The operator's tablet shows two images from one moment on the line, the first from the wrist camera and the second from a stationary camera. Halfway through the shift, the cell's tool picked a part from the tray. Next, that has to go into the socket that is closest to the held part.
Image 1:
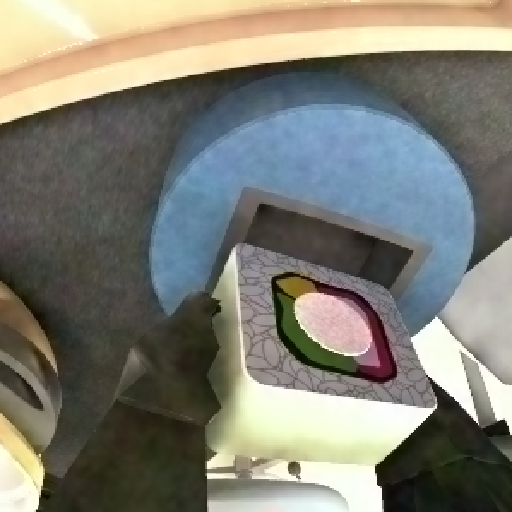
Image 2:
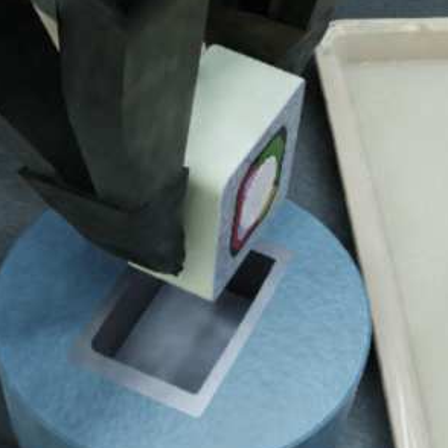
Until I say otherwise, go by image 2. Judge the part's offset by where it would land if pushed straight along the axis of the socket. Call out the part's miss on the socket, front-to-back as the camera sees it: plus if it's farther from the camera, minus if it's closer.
+8.5 mm
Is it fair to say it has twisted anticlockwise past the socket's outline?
No
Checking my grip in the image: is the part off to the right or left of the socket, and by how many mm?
Right, 3.8 mm
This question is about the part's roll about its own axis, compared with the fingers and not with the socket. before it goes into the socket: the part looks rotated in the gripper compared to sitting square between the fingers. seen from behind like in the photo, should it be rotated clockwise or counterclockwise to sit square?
clockwise
